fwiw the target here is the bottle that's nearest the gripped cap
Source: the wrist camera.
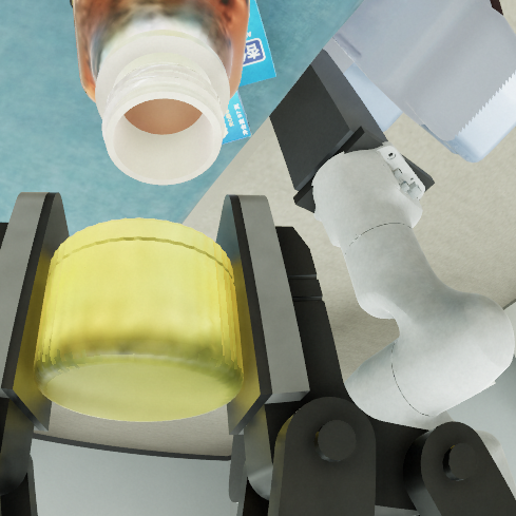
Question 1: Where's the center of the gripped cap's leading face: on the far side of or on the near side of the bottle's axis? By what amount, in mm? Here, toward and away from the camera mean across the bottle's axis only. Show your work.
Leading end at (141, 277), bottle at (163, 142)
Gap along the axis ≈ 31.1 mm
Pushed straight on, it lands at (145, 160)
Its miss has a component of 18.4 px to the far side
Scale that way ≈ 3.64 px/mm
Offset = 18.4 / 3.64 = 5.1 mm
Answer: far side, 5.1 mm
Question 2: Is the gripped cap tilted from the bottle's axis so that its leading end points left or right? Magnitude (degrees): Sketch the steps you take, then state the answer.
Leading end at (141, 277)
20 mm back along its center line: (137, 389)
If it were straight, that would be at (137, 388)
The difference has a component of 0.3 px right
At about 6.91 px/mm, that's 0.3 / 6.91 = 0.0 mm
Its tail end leans asin(0.0 / 20) = 0° that way
Answer: 0°
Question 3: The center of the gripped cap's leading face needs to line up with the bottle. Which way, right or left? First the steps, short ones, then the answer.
Leading end at (141, 277), bottle at (163, 142)
Gap along the axis ≈ 31.1 mm
Pushed straight on, it lands at (145, 160)
Its miss has a component of 18.6 px left
Scale that way ≈ 4.64 px/mm
Offset = 18.6 / 4.64 = 4.0 mm
Answer: right
